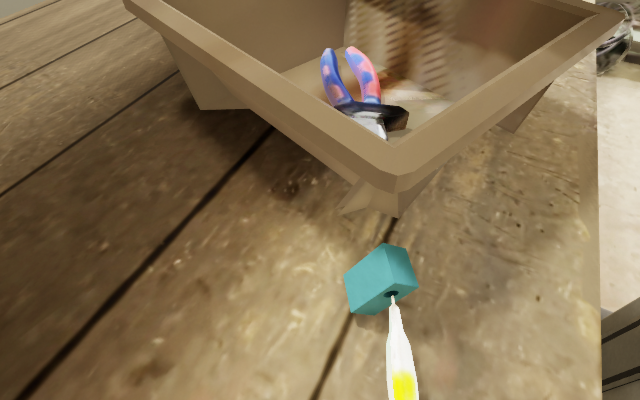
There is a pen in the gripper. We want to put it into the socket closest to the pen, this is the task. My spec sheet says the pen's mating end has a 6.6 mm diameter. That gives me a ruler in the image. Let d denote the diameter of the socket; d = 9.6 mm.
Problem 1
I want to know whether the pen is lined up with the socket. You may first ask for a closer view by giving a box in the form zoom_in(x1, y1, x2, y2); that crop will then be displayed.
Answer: zoom_in(350, 250, 450, 350)
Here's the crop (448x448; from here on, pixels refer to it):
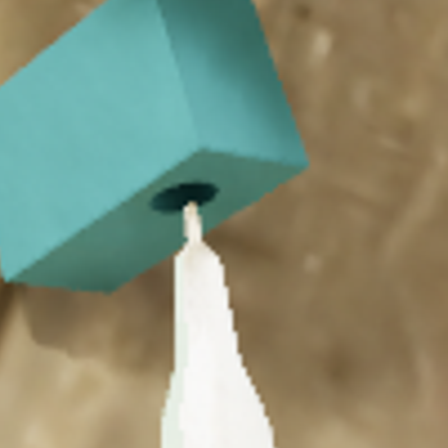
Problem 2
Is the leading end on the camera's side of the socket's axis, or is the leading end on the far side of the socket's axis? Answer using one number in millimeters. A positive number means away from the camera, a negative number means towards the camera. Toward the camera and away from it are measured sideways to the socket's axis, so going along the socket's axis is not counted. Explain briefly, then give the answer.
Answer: Leading end at (190, 205), socket at (183, 197)
Gap along the axis ≈ 2.3 mm
Pushed straight in, it lands at (186, 190)
Its miss has a component of 6.5 px towards the camera
Scale that way ≈ 2.87 px/mm
Offset = 6.5 / 2.87 = 2.3 mm
=> -2.3
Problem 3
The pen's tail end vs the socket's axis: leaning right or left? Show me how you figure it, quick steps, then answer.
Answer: Leading end at (190, 205)
20 mm back along its center line: (207, 354)
If it were straight, that would be at (232, 352)
The difference has a component of 25.1 px left
At about 7.86 px/mm, that's 25.1 / 7.86 = 3.2 mm
Its tail end leans asin(3.2 / 20) = 9° that way, so its leading end points right
=> Left
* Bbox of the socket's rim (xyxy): [149, 181, 218, 213]
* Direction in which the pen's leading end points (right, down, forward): [0.02, -0.78, 0.62]
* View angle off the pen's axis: 67°
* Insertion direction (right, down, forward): [-0.14, -0.76, 0.63]
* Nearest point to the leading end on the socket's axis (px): (188, 213)
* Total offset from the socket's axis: 2.4 mm
